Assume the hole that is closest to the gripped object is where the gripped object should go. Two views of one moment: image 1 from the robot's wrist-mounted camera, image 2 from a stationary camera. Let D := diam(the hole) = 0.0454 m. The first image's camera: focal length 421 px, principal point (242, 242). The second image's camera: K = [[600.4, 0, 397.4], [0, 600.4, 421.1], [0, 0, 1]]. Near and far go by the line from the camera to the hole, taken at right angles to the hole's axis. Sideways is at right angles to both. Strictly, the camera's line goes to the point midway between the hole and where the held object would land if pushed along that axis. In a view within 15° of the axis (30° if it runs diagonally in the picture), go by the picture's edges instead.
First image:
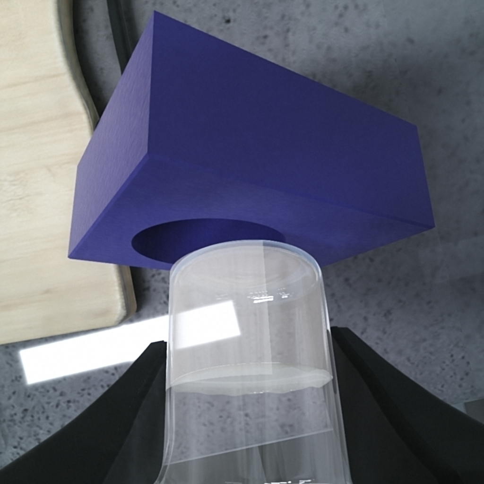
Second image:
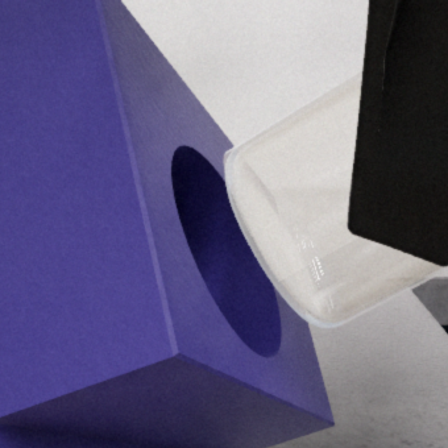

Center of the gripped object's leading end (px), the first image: (245, 266)
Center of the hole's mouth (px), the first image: (210, 246)
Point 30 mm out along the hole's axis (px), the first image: (210, 350)
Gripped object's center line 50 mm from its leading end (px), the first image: (255, 455)
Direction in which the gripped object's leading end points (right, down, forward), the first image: [-0.04, -0.89, 0.45]
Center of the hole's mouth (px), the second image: (234, 256)
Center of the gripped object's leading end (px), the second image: (273, 250)
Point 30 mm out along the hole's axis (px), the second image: (366, 207)
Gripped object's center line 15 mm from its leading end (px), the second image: (330, 218)
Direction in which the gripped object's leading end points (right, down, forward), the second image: [-0.89, 0.43, 0.18]
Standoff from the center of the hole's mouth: 5.9 mm
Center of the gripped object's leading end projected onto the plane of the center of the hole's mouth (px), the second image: (250, 259)
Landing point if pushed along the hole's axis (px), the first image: (244, 247)
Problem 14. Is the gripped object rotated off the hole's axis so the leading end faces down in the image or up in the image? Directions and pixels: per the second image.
Down
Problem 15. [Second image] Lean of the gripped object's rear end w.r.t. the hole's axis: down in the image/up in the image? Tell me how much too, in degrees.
Up, 8 deg
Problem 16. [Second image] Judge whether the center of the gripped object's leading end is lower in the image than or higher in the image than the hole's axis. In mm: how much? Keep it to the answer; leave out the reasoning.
Lower, 1.8 mm
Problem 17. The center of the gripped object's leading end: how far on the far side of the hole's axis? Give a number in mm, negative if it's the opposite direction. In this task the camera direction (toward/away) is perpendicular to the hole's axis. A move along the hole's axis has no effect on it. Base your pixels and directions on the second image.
10.4
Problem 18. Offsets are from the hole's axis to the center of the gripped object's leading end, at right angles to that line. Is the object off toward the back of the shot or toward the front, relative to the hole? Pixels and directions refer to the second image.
Toward the back
